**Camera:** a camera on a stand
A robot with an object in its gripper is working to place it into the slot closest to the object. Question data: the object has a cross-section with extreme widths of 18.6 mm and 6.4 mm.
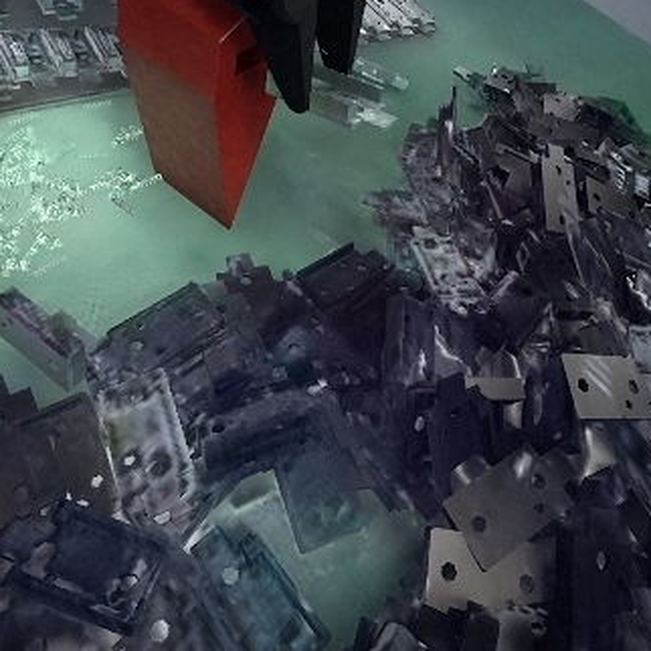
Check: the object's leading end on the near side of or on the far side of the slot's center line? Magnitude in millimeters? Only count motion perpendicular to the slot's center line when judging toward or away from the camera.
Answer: 3.6 mm to the far side
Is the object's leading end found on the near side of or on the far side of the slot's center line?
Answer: Far side
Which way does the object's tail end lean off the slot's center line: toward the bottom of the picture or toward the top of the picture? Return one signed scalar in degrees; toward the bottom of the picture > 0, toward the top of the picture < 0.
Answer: -8
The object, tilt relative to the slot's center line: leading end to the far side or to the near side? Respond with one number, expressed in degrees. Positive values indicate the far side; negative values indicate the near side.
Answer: 6
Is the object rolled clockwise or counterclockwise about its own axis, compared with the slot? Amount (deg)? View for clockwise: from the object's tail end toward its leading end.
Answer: 5° clockwise
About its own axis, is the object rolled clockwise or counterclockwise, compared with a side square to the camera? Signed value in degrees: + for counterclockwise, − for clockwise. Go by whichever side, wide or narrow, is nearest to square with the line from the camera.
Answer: 28
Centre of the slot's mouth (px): (259, 54)
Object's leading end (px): (284, 73)
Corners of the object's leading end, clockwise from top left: (265, 71), (304, 56), (302, 75), (264, 91)
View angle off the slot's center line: 59°
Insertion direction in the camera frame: [-0.80, -0.53, 0.30]
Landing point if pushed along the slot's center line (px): (262, 59)
